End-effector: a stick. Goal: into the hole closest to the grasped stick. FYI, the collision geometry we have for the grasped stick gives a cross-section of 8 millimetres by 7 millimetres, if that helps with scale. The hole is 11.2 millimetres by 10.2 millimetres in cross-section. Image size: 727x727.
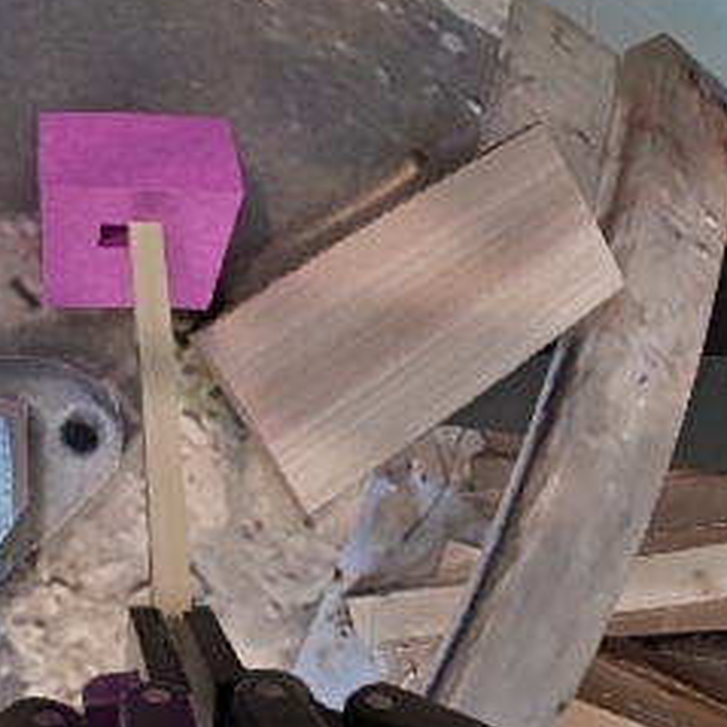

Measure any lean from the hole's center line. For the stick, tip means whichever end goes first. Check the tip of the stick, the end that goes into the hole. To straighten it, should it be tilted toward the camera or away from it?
Away from it

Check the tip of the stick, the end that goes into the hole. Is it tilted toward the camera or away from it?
Toward the camera

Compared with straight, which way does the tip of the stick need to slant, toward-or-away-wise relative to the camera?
Away from the camera

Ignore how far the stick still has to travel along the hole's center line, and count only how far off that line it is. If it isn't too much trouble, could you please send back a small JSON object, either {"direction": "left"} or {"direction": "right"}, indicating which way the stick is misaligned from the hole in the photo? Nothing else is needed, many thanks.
{"direction": "right"}

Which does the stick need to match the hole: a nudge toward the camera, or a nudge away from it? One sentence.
It needs a nudge away from the camera.

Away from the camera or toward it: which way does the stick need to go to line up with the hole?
away
